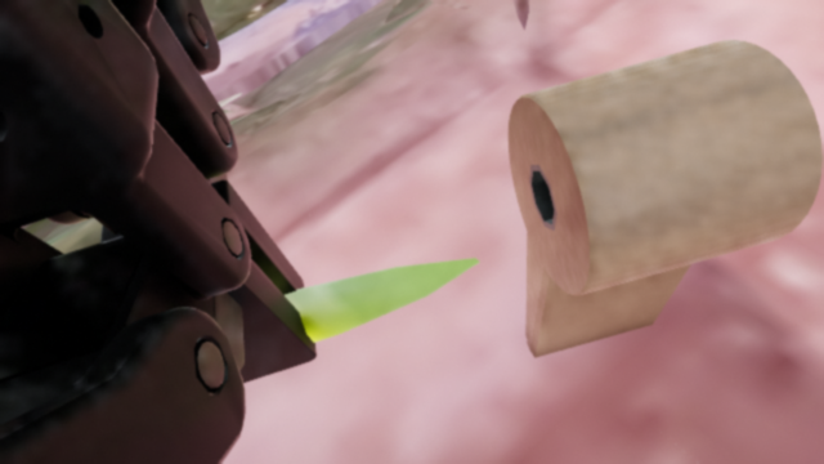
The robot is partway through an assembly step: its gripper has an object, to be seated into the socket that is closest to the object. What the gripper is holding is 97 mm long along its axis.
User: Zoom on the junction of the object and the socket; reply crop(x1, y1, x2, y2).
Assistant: crop(280, 20, 710, 450)
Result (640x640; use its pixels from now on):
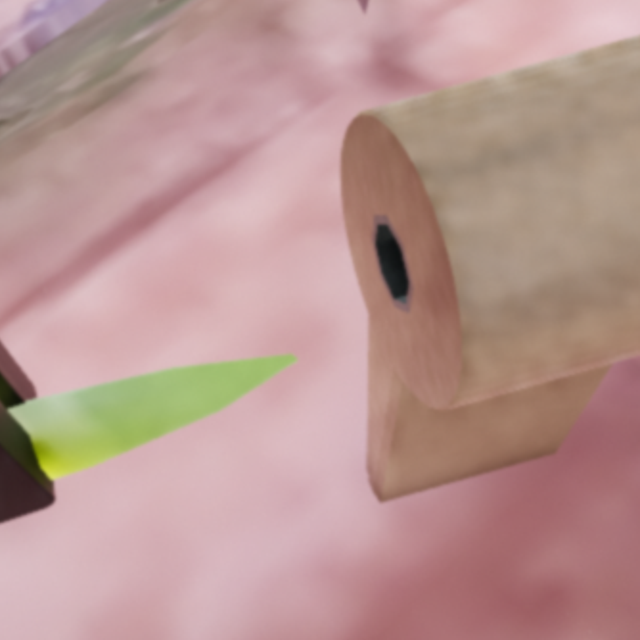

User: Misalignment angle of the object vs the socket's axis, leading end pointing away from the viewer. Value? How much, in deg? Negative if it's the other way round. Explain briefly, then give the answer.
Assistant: Leading end at (297, 357)
30 mm back along its center line: (91, 422)
If it were straight, that would be at (89, 415)
The difference has a component of 0.5 px away from the viewer
At about 1.28 px/mm, that's 0.5 / 1.28 = 0.4 mm
Its tail end leans asin(0.4 / 30) = 1° that way, so its leading end points toward the viewer
Final answer: -1

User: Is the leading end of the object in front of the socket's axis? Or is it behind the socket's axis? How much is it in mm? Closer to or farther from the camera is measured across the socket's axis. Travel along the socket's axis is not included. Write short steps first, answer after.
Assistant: Leading end at (297, 357), socket at (391, 263)
Gap along the axis ≈ 16.9 mm
Pushed straight in, it lands at (413, 324)
Its miss has a component of 4.0 px toward the viewer
Scale that way ≈ 2.17 px/mm
Offset = 4.0 / 2.17 = 1.8 mm
Final answer: in front, 1.8 mm

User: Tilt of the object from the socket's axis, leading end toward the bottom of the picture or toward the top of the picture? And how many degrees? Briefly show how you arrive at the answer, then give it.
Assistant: Leading end at (297, 357)
30 mm back along its center line: (91, 422)
If it were straight, that would be at (89, 415)
The difference has a component of 7.4 px toward the bottom of the picture
At about 7.25 px/mm, that's 7.4 / 7.25 = 1.0 mm
Its tail end leans asin(1.0 / 30) = 2° that way, so its leading end points toward the top of the picture
Final answer: up, 2°

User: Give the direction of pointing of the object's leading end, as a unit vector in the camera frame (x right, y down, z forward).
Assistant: [0.95, -0.30, 0.01]

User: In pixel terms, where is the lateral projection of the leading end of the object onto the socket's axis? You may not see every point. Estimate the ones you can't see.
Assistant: (277, 295)
